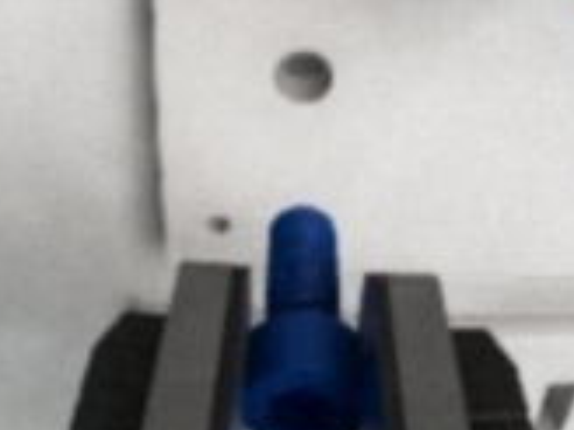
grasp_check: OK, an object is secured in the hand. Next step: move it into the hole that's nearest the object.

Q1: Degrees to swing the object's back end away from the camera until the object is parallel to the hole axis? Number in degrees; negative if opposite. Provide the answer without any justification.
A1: 0
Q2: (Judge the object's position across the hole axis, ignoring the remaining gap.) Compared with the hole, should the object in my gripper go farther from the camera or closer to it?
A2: It should go closer to the camera.
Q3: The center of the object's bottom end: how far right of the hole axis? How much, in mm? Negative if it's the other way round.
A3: 0.4
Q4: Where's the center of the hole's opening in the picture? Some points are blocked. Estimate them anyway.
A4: [302, 78]
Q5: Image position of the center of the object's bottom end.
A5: [302, 232]
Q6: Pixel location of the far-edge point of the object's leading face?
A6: [302, 258]
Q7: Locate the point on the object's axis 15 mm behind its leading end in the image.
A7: [303, 318]
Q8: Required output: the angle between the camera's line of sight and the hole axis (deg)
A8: 27
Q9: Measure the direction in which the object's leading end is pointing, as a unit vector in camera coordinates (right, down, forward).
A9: [-0.03, -0.52, 0.85]
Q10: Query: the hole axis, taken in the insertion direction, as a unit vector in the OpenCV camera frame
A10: [-0.03, -0.52, 0.85]
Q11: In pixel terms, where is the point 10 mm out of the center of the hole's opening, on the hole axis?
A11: [302, 110]
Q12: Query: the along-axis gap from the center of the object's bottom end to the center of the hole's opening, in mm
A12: 31.5
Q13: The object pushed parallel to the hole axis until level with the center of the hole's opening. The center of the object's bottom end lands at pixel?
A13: [304, 106]
